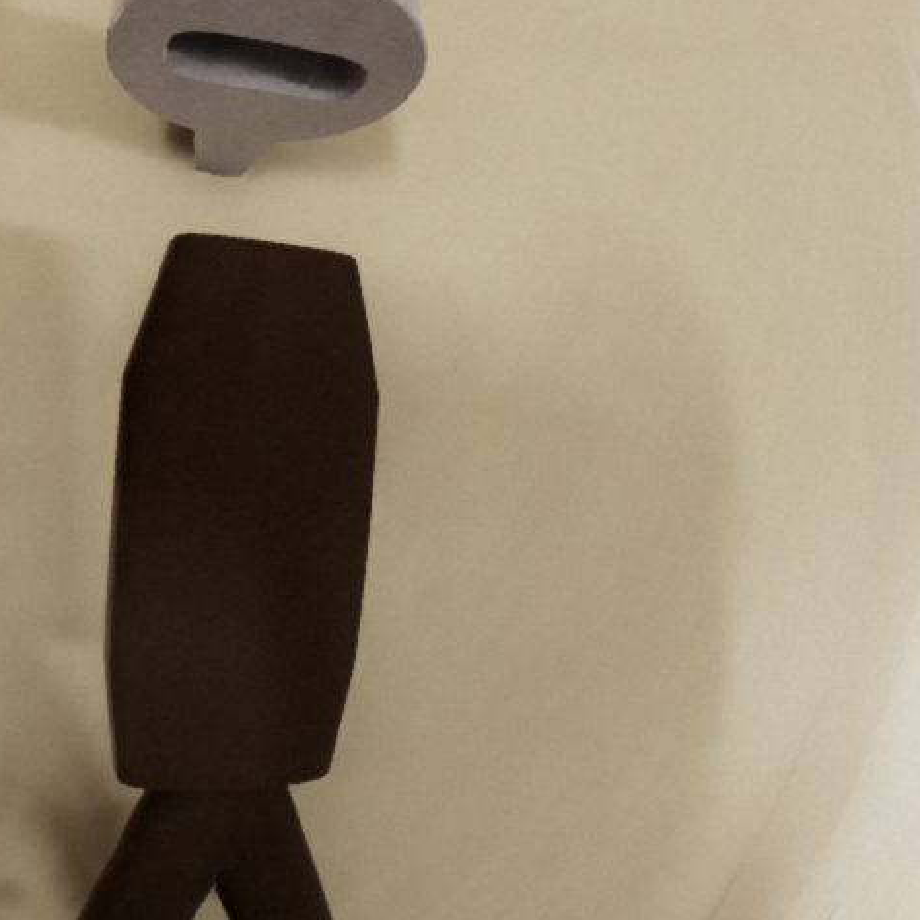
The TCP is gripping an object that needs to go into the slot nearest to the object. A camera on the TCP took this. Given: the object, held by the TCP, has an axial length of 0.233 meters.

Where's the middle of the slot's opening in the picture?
[266, 67]
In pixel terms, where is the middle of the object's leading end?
[261, 250]
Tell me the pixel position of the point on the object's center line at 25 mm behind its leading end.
[254, 418]
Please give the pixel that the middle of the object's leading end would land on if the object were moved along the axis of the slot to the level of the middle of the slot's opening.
[266, 69]
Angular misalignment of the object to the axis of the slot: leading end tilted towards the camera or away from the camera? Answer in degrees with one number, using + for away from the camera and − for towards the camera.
-5
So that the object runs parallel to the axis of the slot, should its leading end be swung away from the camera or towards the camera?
away
